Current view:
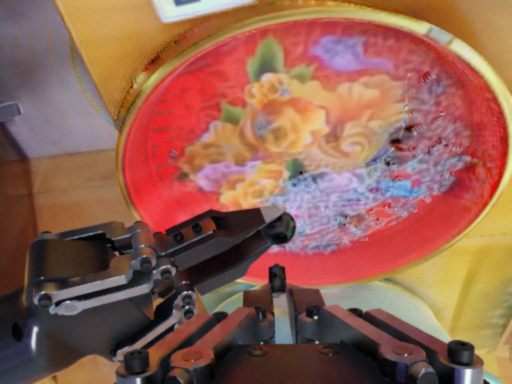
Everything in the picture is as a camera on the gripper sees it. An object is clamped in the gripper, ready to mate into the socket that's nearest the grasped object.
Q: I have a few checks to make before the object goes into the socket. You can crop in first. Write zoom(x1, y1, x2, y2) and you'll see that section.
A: zoom(210, 220, 310, 320)
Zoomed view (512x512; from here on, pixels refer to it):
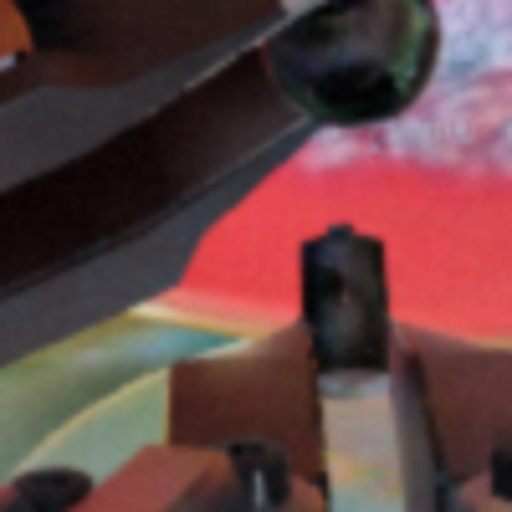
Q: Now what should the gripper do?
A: Tilt the object's rear end 13° to the near side, pivoting on its leading end. Shift the object 1.7 mm right. Then guide it straight in.
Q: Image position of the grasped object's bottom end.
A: (341,226)
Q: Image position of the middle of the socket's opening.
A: (354,93)
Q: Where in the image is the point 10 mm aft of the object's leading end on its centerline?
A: (346,328)
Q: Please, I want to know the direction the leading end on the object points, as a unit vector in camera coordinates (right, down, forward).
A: [-0.03, -0.88, 0.48]
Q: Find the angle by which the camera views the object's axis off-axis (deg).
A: 70
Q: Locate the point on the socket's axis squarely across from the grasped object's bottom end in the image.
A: (358,227)
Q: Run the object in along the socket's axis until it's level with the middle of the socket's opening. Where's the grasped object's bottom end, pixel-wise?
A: (337,92)
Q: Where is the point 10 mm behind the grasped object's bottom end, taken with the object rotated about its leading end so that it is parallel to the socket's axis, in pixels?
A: (343,318)
